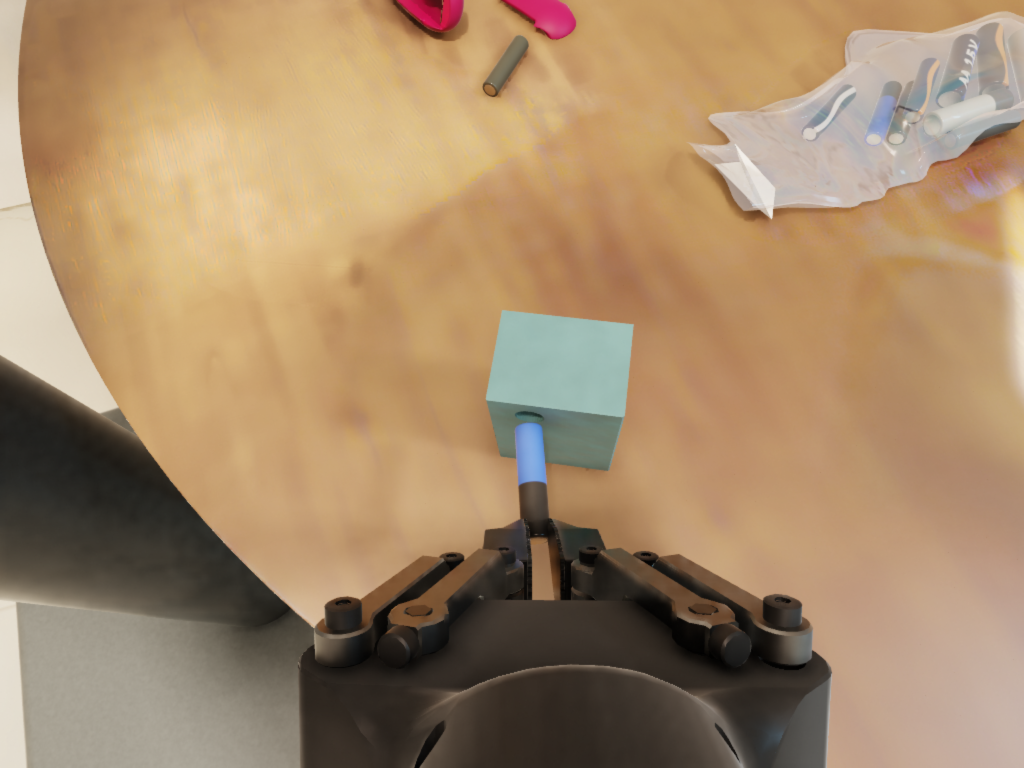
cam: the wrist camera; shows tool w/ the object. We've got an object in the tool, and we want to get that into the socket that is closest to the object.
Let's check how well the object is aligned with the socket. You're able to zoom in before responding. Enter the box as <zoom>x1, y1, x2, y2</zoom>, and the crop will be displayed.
<zoom>490, 380, 620, 510</zoom>
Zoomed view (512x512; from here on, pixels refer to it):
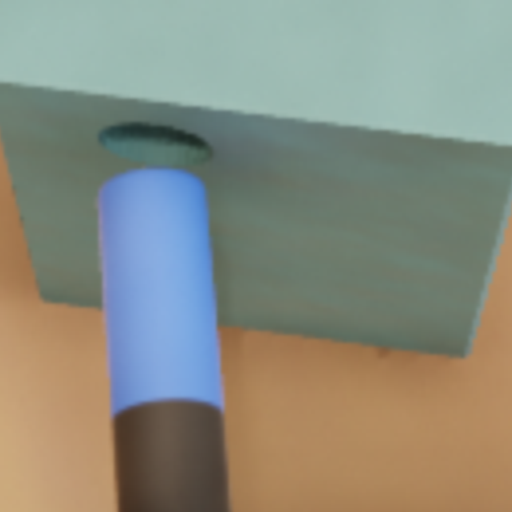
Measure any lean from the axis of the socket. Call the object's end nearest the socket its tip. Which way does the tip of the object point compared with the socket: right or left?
Left
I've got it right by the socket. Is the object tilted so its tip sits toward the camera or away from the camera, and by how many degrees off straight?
Tip away from the camera, 7°
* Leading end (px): (150, 179)
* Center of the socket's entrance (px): (155, 145)
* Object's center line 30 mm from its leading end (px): (172, 478)
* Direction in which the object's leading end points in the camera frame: [-0.05, -0.87, 0.49]
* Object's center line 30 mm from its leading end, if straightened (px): (102, 485)
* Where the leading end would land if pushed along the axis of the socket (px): (155, 146)
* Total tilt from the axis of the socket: 14°
